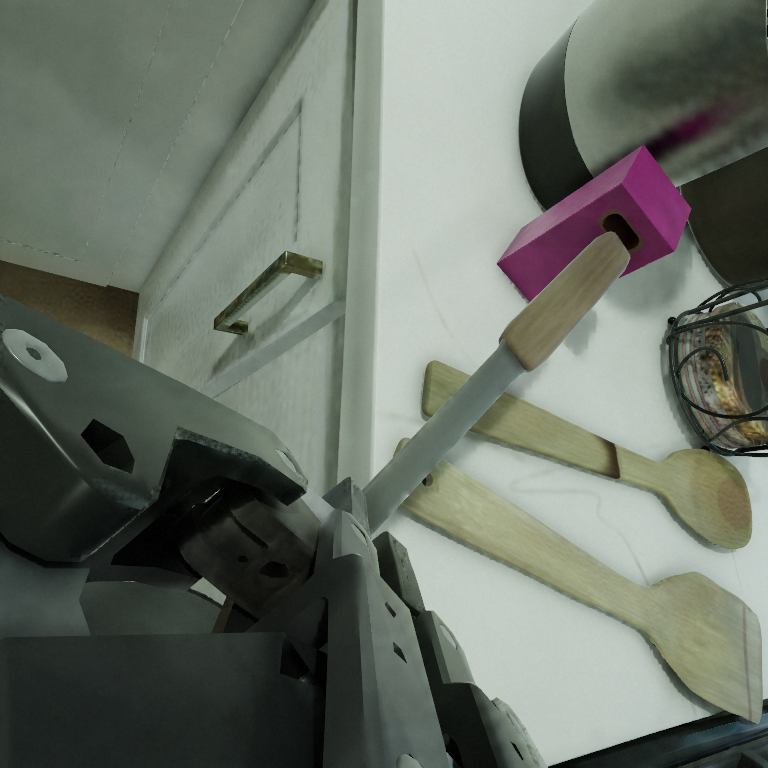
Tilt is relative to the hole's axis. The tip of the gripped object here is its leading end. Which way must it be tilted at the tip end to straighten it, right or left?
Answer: left
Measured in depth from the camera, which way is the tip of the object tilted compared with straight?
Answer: Away from the camera
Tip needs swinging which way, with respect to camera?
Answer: Toward the camera.
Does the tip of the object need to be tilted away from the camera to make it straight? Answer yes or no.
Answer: no
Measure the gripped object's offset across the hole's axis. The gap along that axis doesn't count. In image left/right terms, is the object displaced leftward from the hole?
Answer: No
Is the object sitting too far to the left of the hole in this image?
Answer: No
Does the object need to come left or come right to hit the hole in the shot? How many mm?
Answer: Left, 2 mm
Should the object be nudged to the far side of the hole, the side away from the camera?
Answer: Yes
